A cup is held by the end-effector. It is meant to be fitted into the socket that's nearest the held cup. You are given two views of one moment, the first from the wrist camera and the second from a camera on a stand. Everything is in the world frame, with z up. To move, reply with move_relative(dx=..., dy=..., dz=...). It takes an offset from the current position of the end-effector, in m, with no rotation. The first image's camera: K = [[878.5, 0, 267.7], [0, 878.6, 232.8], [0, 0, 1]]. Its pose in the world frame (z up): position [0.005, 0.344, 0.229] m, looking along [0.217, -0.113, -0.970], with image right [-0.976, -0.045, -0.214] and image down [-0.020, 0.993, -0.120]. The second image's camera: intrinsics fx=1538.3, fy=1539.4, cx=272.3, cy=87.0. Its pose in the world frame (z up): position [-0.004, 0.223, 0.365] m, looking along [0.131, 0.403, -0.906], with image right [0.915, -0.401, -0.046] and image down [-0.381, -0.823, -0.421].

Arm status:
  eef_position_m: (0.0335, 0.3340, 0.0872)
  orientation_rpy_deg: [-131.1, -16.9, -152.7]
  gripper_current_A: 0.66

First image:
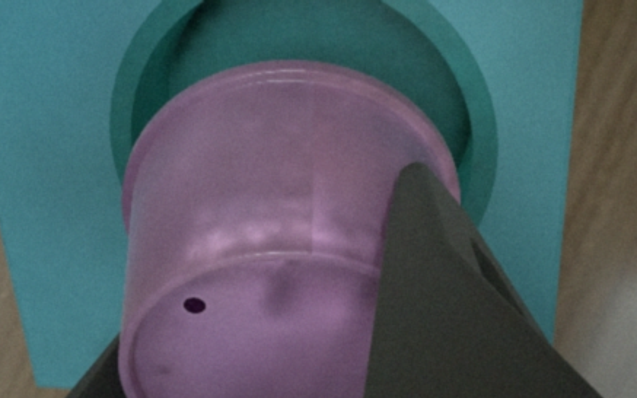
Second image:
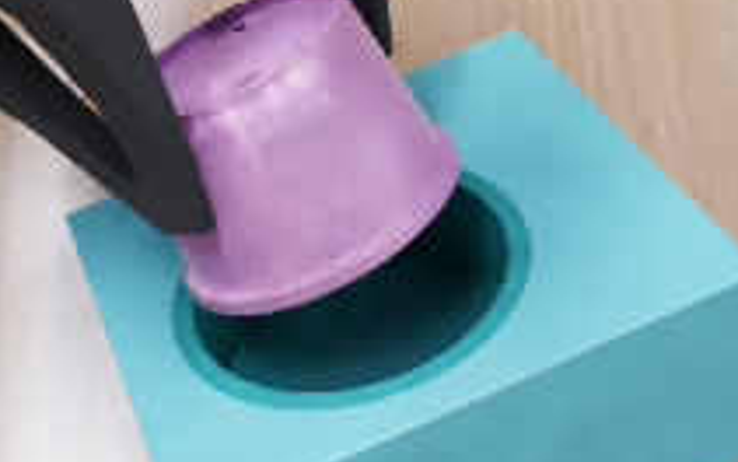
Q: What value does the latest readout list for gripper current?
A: 0.66 A
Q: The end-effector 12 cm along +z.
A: move_relative(dx=0.0000, dy=0.0000, dz=0.1200)
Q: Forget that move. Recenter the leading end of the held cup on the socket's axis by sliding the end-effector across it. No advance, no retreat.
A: move_relative(dx=0.0004, dy=-0.0051, dz=0.0035)
